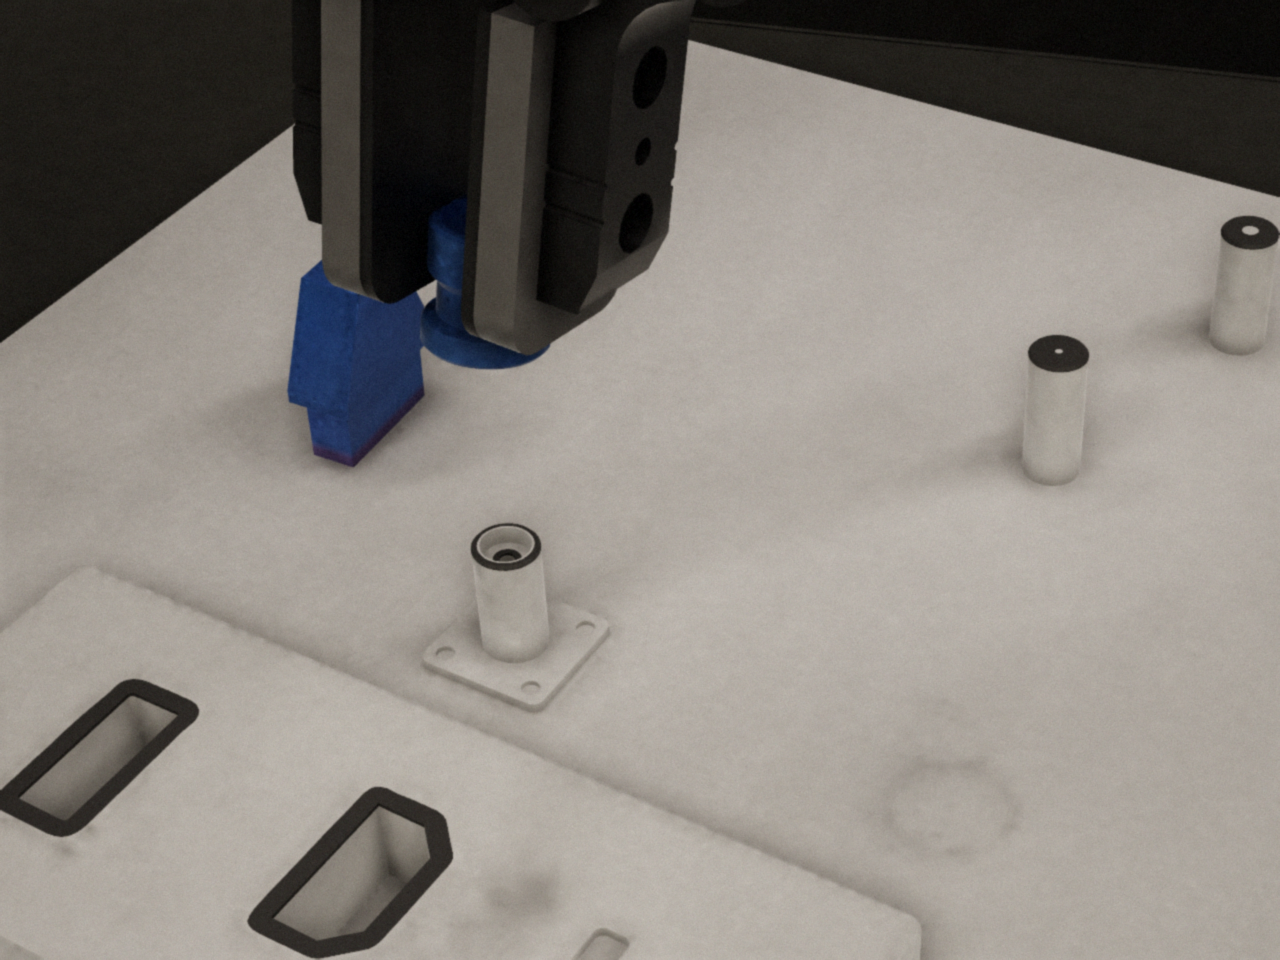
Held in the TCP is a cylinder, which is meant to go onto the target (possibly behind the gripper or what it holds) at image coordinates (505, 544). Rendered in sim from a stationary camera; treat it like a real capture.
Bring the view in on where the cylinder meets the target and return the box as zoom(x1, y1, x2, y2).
zoom(270, 210, 680, 620)
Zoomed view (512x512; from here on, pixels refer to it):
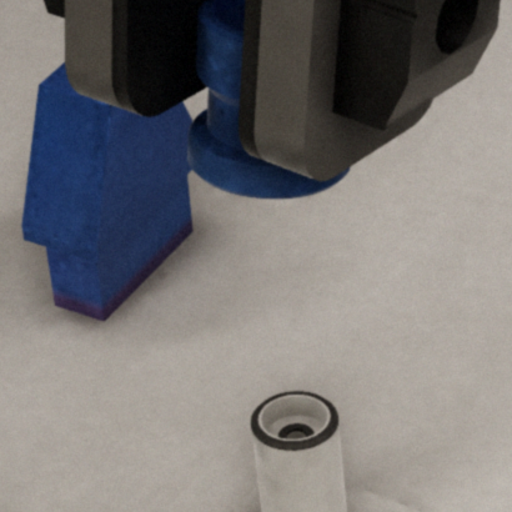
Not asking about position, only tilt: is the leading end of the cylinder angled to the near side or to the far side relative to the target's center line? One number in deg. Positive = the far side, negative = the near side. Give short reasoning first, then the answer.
If it were straight, the cylinder would be seen about 55° from end-on
It's seen about 62° from end-on
Its back end leans 62 - 55 = 7° to the far side, so its leading end points to the near side
Final answer: -7
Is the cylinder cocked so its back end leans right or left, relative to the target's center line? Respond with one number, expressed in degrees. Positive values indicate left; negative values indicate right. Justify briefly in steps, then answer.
Leading end at (269, 164)
10 mm back along its center line: (273, 63)
If it were straight, that would be at (260, 71)
The difference has a component of 13.9 px right
At about 11.49 px/mm, that's 13.9 / 11.49 = 1.2 mm
Its back end leans asin(1.2 / 10) = 7° that way, so its leading end points left
Final answer: -7
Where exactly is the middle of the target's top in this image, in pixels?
(293, 417)
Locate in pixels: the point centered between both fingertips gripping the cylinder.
(258, 28)
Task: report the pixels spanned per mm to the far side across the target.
6.8
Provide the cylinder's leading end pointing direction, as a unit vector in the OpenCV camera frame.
[-0.07, 0.86, 0.51]
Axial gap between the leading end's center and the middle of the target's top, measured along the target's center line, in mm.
29.5 mm
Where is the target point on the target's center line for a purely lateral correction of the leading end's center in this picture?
(269, 164)
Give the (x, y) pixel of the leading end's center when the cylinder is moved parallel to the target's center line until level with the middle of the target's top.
(293, 417)
